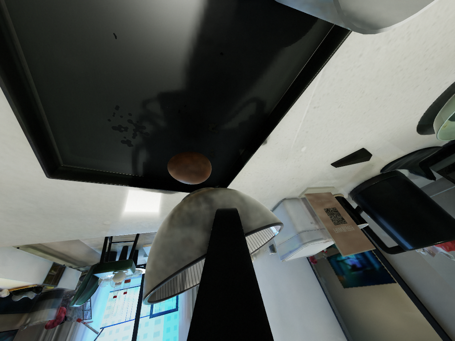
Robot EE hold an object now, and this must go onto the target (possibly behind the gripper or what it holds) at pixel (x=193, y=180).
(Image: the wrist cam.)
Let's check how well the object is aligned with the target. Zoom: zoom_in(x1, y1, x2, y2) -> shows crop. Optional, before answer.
zoom_in(160, 150, 260, 250)
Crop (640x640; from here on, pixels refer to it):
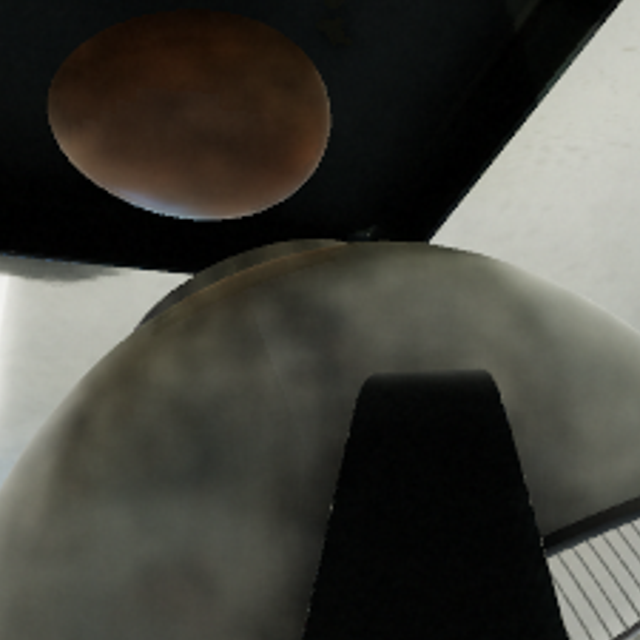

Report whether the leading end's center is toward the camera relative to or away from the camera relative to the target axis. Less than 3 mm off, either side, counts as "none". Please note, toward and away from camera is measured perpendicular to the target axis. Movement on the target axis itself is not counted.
none

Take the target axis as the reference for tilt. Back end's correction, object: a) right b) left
b

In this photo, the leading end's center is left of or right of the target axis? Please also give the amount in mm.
Right, 6 mm

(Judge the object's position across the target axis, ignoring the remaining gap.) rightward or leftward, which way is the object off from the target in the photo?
rightward
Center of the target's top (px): (214, 195)
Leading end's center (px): (259, 325)
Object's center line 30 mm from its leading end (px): (321, 487)
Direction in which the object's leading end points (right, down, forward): [-0.43, -0.69, 0.58]
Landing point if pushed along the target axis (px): (248, 189)
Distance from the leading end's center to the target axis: 6 mm
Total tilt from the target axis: 14 degrees
